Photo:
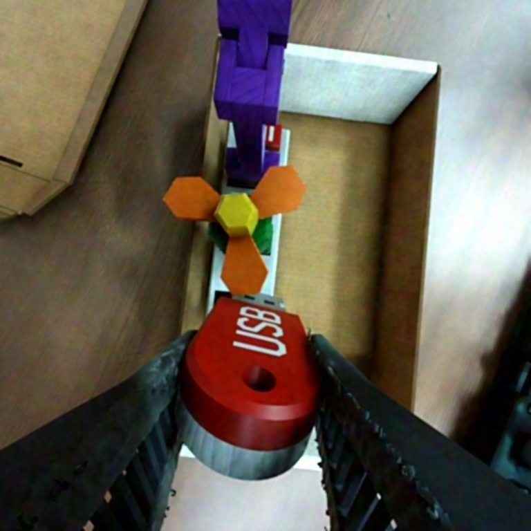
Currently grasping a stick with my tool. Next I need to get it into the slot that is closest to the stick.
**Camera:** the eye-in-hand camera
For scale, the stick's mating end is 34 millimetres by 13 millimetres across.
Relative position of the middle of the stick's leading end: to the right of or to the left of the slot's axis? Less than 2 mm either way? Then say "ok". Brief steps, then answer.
Leading end at (257, 300), slot at (239, 305)
Gap along the axis ≈ 23.9 mm
Pushed straight in, it lands at (258, 297)
Its miss has a component of 18.7 px right
Scale that way ≈ 1.21 px/mm
Offset = 18.7 / 1.21 = 15.5 mm
Answer: right
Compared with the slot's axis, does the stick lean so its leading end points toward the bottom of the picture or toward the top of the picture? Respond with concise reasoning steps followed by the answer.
Leading end at (257, 300)
50 mm back along its center line: (255, 333)
If it were straight, that would be at (255, 311)
The difference has a component of 22.1 px toward the bottom of the picture
At about 2.04 px/mm, that's 22.1 / 2.04 = 10.8 mm
Its tail end leans asin(10.8 / 50) = 12° that way, so its leading end points toward the top of the picture
Answer: up
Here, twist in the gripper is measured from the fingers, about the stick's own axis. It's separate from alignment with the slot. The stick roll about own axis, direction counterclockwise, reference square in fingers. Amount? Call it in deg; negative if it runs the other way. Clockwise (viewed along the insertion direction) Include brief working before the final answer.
Across its leading end, its midline runs from (234, 294) to (279, 305)
Square in the fingers, that would run from (234, 299) to (280, 301)
So it's rolled about 12° clockwise
Answer: -12
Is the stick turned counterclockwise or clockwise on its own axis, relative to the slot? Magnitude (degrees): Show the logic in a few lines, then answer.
Across its leading end, its midline runs from (234, 294) to (279, 305)
Matched to the slot, that would run from (234, 297) to (280, 302)
So it's rolled about 9° clockwise
Answer: clockwise, 9°
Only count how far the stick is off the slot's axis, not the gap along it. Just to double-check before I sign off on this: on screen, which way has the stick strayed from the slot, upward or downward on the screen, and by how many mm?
Upward, 7.3 mm
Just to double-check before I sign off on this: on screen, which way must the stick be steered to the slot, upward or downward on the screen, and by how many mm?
Downward, 7.3 mm
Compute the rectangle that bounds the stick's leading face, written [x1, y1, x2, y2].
[232, 286, 282, 313]
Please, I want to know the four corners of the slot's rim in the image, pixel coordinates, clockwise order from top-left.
(217, 292), (263, 297), (261, 319), (214, 314)
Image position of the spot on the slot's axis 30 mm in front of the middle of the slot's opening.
(235, 311)
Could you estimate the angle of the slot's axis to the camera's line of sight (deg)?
10°
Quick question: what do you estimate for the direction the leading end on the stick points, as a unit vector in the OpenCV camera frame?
[-0.01, -0.17, 0.98]
